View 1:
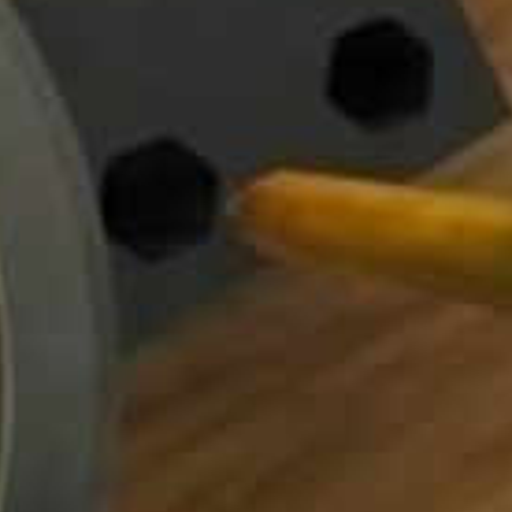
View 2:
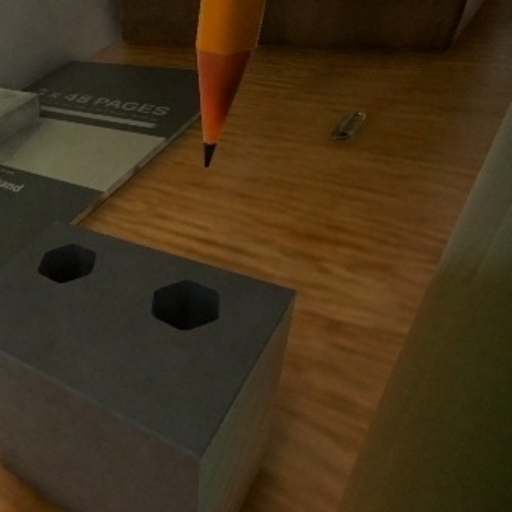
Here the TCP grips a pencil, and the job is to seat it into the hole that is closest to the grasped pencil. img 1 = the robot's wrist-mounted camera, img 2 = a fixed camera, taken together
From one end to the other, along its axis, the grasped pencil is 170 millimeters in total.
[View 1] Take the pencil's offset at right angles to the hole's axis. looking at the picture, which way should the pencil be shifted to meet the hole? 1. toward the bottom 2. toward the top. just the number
2
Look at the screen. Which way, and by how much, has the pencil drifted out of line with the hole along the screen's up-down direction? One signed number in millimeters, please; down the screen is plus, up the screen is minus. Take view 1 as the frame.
+0.9 mm
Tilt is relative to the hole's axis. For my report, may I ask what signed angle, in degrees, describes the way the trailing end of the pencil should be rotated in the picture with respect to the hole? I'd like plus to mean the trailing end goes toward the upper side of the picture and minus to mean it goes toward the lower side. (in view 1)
+4°
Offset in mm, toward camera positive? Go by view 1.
3.3 mm
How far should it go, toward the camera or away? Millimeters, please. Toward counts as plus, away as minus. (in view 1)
-3.3 mm
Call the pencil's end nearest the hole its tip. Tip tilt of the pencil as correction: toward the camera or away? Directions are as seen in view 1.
As correction, the tip should be tilted 4° toward the camera.
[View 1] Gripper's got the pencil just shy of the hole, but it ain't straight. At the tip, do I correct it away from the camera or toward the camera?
Toward
